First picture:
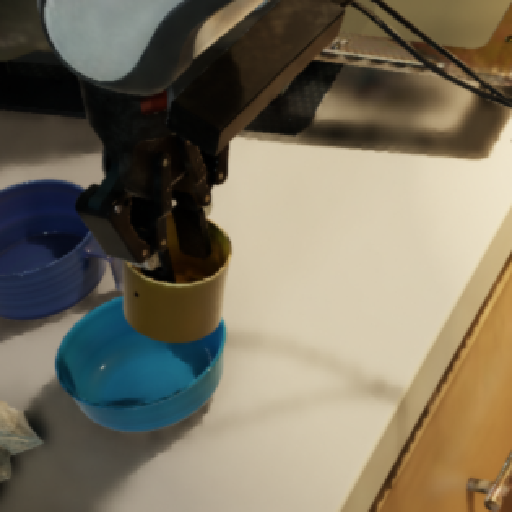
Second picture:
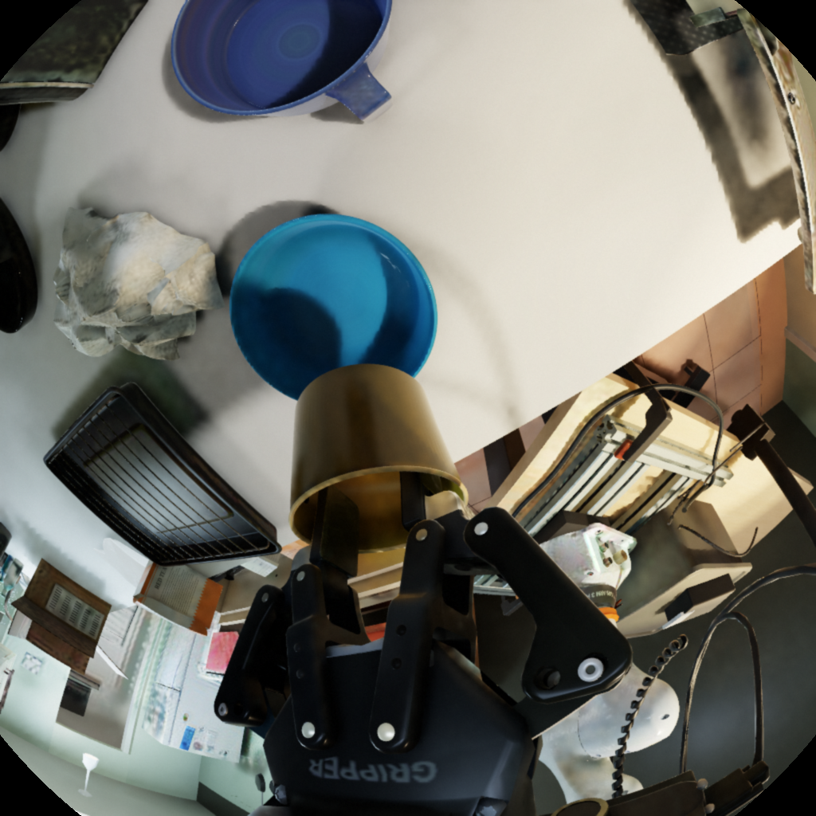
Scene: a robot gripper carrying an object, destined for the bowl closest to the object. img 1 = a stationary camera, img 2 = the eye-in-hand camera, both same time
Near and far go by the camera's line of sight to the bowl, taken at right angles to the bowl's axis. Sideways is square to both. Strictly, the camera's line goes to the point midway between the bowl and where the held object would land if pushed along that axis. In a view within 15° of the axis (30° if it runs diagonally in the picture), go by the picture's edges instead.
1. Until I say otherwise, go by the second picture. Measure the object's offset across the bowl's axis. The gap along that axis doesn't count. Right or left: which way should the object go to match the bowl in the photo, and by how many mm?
Left, 31.2 mm
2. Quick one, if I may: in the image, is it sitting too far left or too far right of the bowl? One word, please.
right
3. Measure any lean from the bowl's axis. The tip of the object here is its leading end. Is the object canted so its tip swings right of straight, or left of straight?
Left
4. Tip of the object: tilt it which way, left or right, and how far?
14.9° to the right
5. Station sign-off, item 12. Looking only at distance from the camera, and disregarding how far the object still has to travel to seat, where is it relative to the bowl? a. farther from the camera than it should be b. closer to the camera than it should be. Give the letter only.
a
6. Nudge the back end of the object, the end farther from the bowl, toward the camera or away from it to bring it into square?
Toward the camera
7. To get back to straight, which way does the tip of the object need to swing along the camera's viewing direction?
Away from the camera
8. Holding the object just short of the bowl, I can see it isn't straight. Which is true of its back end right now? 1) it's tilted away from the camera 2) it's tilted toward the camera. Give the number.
1
